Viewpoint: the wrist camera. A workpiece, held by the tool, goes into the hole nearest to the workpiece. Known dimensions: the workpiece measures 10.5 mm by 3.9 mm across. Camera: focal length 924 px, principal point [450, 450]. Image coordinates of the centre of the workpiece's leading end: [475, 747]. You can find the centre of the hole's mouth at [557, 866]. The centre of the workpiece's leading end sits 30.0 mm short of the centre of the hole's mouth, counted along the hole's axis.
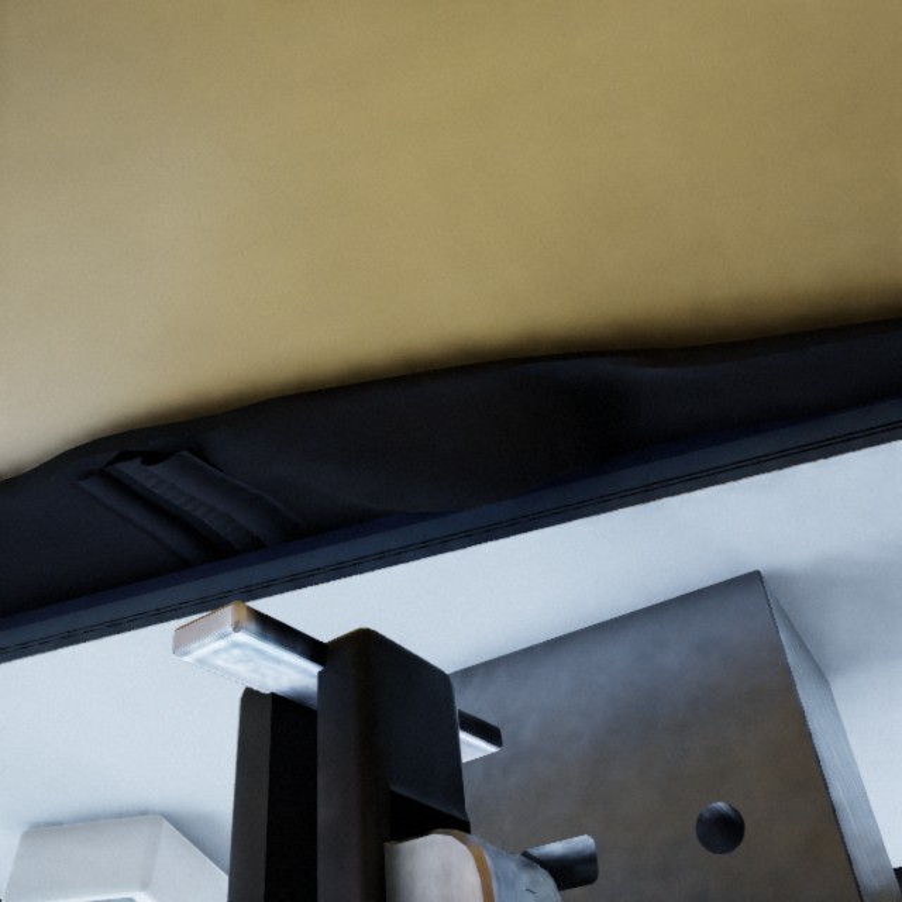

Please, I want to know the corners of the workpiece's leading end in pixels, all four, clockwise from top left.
[446, 745], [501, 725], [505, 750], [449, 769]

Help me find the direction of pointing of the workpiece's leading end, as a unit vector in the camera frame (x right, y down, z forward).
[0.54, 0.46, 0.70]

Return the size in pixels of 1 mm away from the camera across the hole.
5.3

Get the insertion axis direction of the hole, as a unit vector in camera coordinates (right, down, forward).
[0.52, 0.57, 0.63]

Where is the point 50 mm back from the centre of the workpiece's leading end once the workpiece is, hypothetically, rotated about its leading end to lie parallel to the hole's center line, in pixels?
[270, 597]

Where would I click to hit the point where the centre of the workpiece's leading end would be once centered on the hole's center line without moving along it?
[468, 808]

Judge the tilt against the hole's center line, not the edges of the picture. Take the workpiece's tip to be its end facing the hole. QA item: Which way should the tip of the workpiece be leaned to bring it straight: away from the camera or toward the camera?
The tip should be leaned 3.7° toward the camera.

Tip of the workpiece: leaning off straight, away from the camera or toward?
Away

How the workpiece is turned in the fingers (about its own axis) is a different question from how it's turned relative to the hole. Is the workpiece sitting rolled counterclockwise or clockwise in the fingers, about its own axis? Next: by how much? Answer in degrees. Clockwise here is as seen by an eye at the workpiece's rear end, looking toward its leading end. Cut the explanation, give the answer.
clockwise, 1.3°

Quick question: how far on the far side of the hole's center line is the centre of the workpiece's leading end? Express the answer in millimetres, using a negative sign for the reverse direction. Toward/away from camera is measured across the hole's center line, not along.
5

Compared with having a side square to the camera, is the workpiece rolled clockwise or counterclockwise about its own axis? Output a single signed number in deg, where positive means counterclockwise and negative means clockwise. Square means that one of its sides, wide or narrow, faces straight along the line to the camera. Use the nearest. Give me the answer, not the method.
35.8

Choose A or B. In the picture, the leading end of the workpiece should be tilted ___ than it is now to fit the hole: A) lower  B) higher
A

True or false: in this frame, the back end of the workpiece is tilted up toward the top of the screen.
False

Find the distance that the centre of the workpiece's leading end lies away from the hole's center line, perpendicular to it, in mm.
9 mm
